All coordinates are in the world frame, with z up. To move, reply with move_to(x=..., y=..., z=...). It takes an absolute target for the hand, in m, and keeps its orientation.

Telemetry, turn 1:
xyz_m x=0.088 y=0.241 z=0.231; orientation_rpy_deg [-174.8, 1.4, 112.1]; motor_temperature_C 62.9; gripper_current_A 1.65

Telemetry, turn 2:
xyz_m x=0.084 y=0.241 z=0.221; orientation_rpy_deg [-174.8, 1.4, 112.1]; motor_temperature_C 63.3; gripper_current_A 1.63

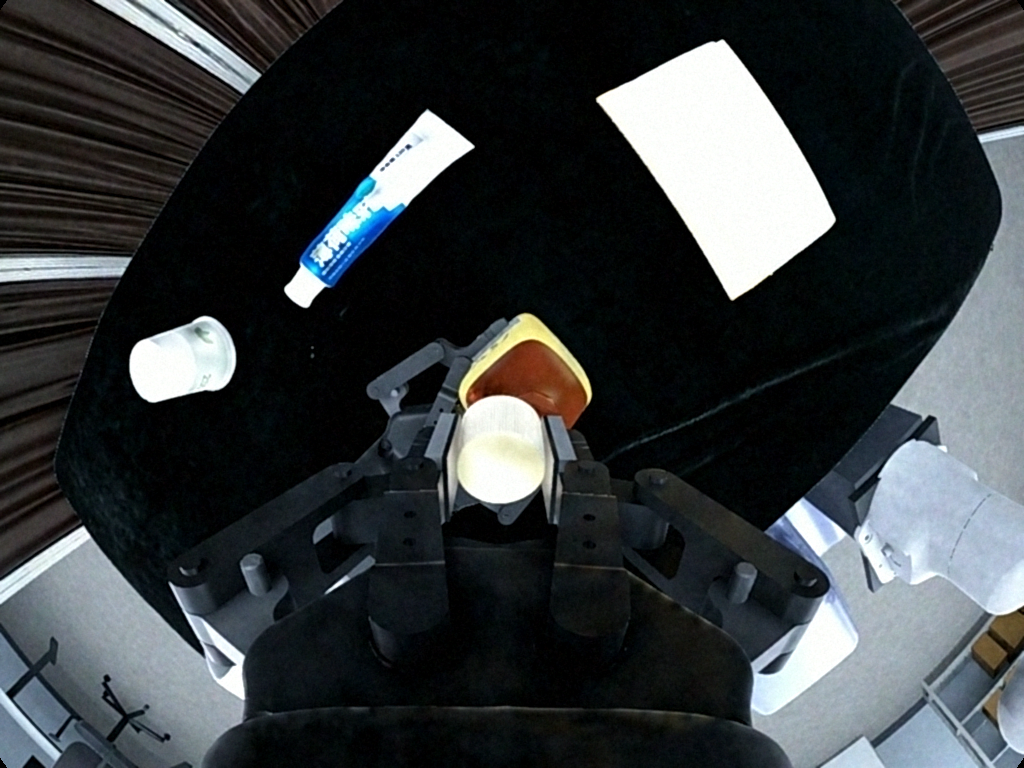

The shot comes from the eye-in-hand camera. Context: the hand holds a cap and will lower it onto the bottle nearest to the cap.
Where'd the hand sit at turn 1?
x=0.088 y=0.241 z=0.231
